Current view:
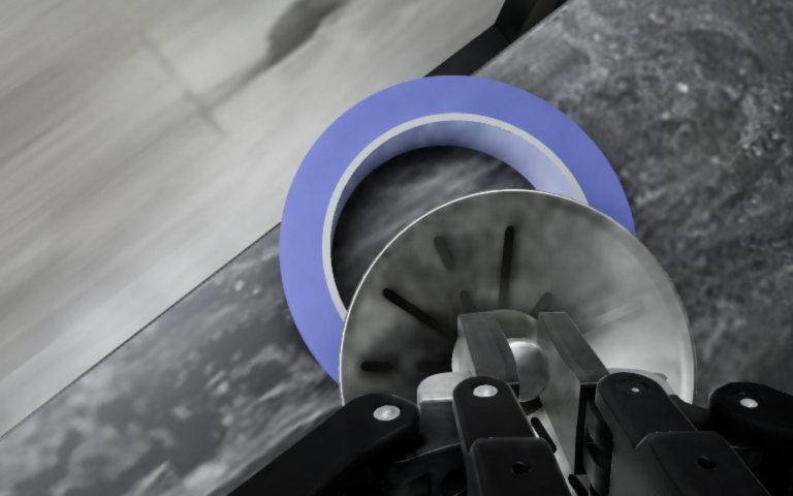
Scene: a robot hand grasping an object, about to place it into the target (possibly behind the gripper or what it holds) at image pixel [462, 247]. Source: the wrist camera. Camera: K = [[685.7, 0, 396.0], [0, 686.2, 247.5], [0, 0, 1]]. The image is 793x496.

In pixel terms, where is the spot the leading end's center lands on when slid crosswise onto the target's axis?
(474, 236)
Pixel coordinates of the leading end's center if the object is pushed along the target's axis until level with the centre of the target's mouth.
(489, 362)
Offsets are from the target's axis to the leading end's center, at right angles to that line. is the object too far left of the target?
no
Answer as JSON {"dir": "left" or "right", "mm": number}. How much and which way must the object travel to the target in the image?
{"dir": "left", "mm": 7}
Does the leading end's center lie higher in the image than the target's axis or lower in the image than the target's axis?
Lower
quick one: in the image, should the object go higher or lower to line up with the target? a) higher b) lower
a
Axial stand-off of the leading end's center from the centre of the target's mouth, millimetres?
Hard to tell from nearly end-on: probably 11 to 32 mm. A look from the side would settle it.
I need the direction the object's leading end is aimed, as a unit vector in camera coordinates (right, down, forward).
[-0.05, 0.13, 0.99]
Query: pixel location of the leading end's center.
(504, 363)
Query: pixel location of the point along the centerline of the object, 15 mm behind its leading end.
(518, 365)
